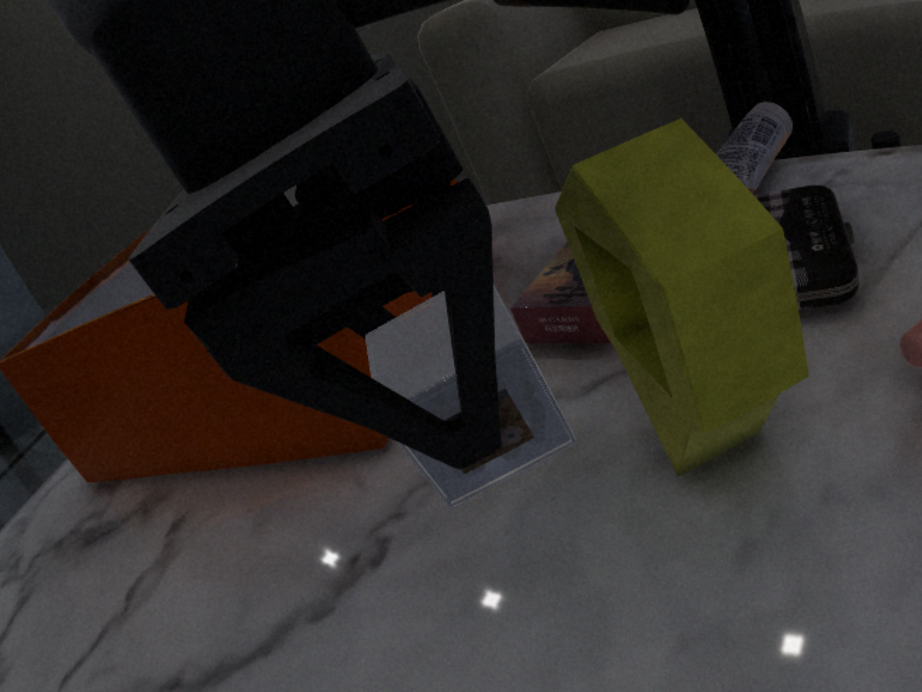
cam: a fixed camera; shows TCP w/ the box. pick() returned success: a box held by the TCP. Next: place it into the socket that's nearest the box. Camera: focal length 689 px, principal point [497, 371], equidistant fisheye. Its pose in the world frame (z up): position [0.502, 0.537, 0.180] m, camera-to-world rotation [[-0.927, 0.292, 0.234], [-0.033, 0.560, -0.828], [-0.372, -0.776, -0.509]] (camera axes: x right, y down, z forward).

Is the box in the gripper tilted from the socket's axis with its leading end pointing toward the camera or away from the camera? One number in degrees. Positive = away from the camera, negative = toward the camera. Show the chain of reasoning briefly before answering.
If it were straight, the box would be seen about 86° from end-on
It's seen about 90° from end-on
Its rear end leans 90 - 86 = 4° away from the camera, so its leading end points toward the camera
So: -4
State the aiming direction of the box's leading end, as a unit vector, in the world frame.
[-0.97, -0.24, 0.07]
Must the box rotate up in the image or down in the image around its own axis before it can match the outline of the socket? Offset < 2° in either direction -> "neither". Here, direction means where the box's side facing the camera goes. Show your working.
Across its leading end, its midline runs from [501, 299] to [556, 401]
Matched to the socket, that would run from [499, 296] to [558, 405]
So it's rolled about 6° down in the image
So: Up
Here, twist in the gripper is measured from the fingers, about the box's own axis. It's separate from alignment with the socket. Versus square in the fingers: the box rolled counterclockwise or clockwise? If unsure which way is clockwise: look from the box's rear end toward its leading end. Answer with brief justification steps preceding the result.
Across its leading end, its midline runs from [501, 299] to [556, 401]
Square in the fingers, that would run from [500, 297] to [557, 403]
So it's rolled about 4° clockwise
So: Clockwise
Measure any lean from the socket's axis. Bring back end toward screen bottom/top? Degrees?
Toward screen top, 2°
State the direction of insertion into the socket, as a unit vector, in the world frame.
[-0.96, -0.30, 0.00]
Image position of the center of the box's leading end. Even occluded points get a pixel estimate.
[530, 353]
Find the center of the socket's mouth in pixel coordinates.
[622, 308]
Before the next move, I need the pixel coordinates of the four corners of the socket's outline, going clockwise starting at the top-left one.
[573, 225], [631, 269], [672, 398], [614, 337]
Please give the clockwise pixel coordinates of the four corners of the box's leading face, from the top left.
[484, 267], [537, 364], [578, 443], [521, 338]
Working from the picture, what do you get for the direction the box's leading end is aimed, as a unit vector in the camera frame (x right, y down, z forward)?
[0.88, -0.47, -0.06]
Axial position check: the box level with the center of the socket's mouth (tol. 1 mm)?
No
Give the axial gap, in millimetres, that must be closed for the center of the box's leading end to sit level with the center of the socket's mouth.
31.4 mm
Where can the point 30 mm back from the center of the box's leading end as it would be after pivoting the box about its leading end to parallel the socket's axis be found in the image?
[441, 397]
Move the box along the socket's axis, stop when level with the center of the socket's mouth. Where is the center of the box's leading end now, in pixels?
[622, 308]
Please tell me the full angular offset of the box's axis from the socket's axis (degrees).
5°
